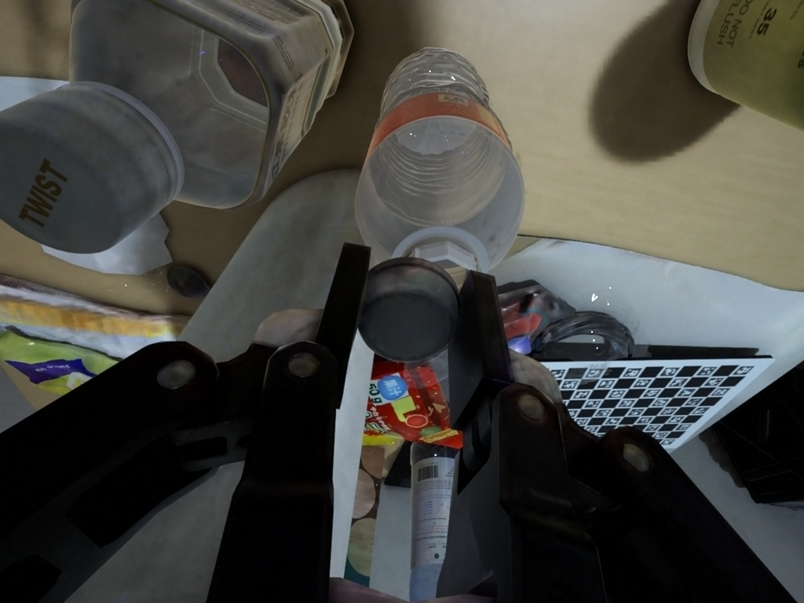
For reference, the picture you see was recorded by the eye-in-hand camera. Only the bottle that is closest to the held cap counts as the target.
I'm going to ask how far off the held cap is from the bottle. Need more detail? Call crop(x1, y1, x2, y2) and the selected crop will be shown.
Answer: crop(320, 190, 560, 430)
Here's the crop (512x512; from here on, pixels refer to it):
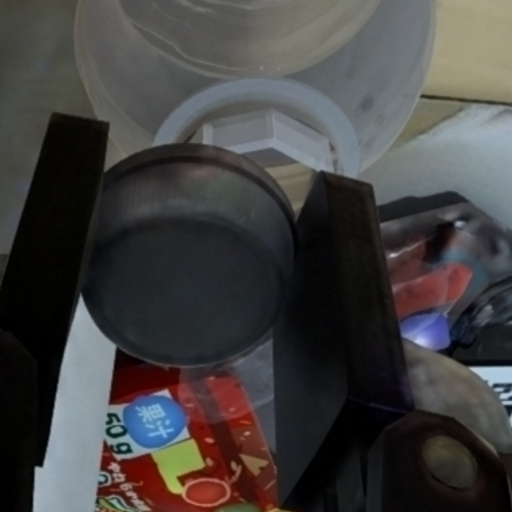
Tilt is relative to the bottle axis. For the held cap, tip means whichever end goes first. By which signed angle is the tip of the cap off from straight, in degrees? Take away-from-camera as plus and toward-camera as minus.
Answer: +4.7°
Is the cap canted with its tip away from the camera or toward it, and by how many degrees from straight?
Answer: Tip away from the camera, 4.7°
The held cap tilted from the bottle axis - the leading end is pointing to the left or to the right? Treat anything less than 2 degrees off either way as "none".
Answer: none
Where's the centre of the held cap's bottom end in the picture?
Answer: x=186, y=239
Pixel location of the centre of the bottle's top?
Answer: x=255, y=211
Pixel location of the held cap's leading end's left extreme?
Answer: x=75, y=240
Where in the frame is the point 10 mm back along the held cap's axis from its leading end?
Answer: x=184, y=288
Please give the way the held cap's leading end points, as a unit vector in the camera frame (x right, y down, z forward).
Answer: [0.03, -0.60, 0.80]
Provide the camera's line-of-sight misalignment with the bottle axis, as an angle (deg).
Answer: 39.8
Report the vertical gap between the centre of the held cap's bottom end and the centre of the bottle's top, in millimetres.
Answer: 6.5
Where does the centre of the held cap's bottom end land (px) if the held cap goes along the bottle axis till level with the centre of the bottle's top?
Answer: x=188, y=209
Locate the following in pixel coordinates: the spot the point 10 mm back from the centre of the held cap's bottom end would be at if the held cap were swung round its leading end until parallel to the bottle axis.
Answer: x=183, y=293
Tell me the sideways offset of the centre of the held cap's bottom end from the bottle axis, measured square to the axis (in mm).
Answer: 9.4
